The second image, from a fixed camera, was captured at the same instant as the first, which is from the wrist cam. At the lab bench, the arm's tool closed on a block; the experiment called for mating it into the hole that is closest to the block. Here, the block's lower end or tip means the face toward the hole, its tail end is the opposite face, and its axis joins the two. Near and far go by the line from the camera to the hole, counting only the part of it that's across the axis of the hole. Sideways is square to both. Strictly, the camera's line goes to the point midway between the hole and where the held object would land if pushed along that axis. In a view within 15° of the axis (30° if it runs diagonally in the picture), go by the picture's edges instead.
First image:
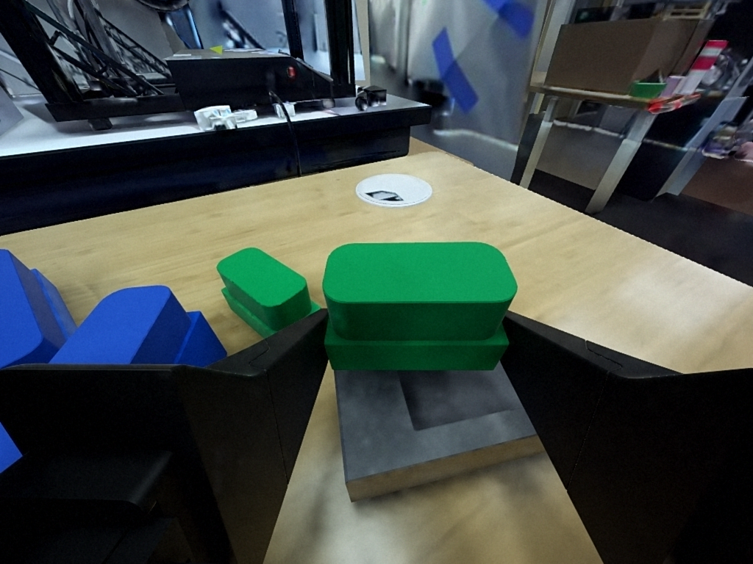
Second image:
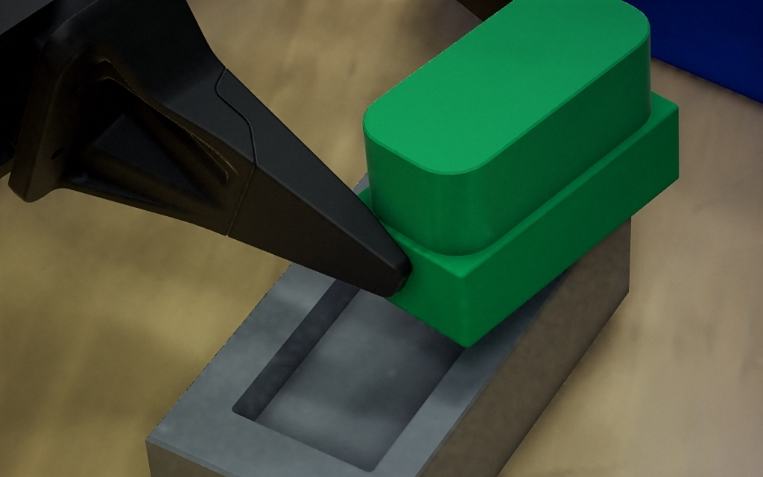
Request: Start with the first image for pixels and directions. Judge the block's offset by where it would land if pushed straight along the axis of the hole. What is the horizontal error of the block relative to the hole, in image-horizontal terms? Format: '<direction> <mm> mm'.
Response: left 30 mm

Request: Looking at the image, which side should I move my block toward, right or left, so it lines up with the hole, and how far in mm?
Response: Right, 30 mm

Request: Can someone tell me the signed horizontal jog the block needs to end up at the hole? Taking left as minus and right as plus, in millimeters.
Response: +30 mm

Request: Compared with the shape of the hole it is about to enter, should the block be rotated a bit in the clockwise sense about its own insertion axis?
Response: No

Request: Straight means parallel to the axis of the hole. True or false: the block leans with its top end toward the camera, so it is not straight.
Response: True

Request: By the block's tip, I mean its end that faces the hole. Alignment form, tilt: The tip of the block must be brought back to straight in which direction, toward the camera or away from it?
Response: The tip must be brought back 4° toward the camera.

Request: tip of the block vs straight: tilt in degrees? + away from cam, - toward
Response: +4°
